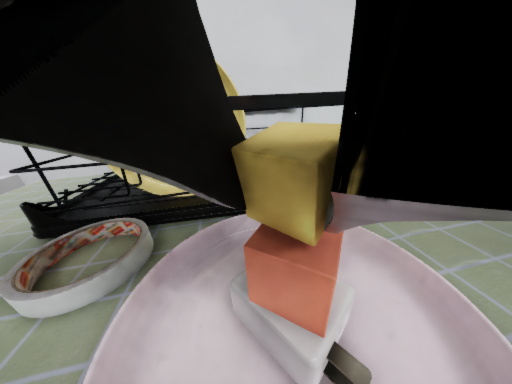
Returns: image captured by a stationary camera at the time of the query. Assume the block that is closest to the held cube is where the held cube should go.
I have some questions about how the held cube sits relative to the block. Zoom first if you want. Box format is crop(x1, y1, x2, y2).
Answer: crop(140, 60, 410, 330)
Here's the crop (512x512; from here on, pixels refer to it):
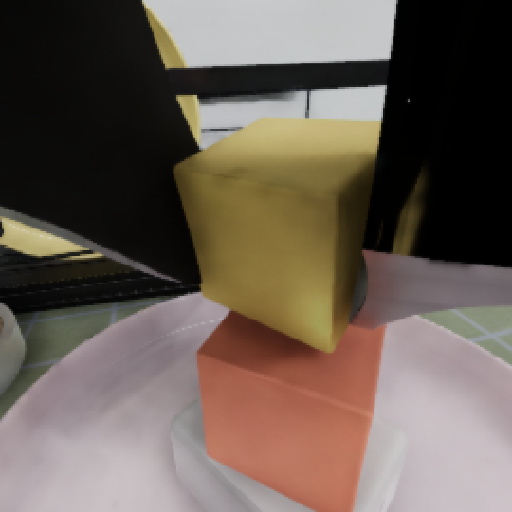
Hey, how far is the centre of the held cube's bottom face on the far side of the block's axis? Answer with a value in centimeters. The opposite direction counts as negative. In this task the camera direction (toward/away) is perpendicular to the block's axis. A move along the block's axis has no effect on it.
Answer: 1.09
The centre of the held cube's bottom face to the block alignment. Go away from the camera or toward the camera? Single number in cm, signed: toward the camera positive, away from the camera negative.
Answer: 1.09
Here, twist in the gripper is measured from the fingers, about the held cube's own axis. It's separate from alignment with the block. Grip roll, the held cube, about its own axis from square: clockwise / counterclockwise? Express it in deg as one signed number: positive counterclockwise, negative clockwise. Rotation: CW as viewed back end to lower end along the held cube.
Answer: -11
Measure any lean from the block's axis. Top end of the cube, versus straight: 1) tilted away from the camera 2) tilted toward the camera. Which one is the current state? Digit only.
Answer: 2
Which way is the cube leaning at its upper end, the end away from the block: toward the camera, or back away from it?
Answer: Toward the camera
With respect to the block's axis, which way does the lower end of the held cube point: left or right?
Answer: right
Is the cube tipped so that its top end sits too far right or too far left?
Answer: left
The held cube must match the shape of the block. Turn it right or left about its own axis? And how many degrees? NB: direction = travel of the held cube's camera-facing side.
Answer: right, 11°
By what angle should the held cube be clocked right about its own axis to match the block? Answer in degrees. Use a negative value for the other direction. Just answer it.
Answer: 11
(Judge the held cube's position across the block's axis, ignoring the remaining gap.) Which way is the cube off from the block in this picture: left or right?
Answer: left
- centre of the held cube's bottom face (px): [294, 279]
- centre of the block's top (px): [299, 326]
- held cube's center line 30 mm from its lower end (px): [290, 166]
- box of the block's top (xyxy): [193, 276, 390, 416]
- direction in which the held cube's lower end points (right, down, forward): [0.16, 0.81, 0.57]
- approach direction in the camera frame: [0.05, 0.90, 0.43]
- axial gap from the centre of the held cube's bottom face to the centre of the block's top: 0.60 cm
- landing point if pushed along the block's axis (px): [293, 299]
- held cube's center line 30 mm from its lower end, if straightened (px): [300, 158]
